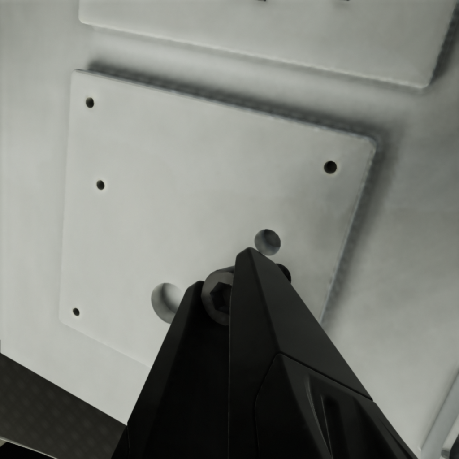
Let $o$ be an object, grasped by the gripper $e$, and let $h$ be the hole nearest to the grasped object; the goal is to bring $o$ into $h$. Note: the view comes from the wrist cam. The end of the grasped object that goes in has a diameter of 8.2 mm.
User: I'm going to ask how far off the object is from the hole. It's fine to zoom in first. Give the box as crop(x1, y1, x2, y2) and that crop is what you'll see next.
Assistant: crop(230, 180, 360, 310)
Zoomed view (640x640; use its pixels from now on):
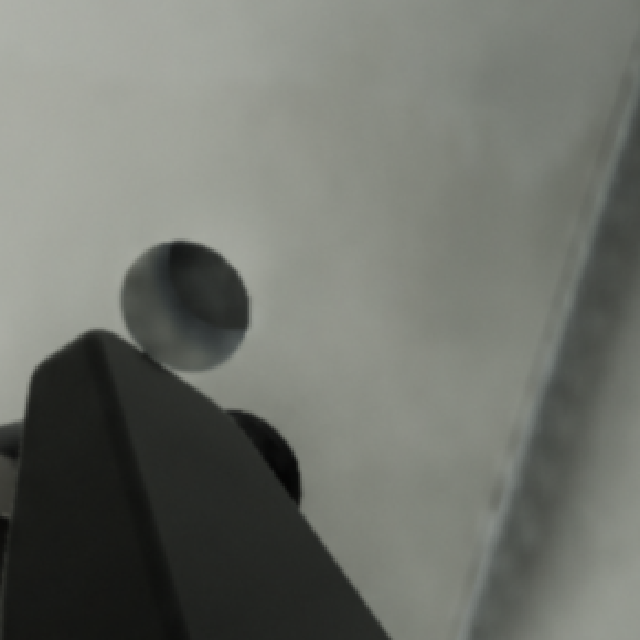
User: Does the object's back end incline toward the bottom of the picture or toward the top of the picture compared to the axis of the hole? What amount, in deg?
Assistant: 10 deg up
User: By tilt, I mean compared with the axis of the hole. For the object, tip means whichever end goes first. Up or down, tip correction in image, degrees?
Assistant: Up 10°
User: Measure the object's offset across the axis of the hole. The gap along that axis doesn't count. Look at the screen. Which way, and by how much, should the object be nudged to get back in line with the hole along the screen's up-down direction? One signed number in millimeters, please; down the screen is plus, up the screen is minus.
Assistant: -3.7 mm
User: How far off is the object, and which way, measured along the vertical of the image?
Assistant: 3.7 mm toward the bottom
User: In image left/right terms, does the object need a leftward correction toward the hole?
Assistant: Yes
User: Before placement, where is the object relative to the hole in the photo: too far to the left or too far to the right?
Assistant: It's too far to the right.
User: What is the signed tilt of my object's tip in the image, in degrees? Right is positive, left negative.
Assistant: 9°
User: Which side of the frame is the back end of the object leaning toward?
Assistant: Left
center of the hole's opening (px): [184, 307]
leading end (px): [236, 479]
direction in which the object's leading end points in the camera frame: [0.54, -0.07, 0.84]
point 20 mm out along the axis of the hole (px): [70, 404]
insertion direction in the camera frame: [0.41, -0.25, 0.87]
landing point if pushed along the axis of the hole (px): [323, 379]
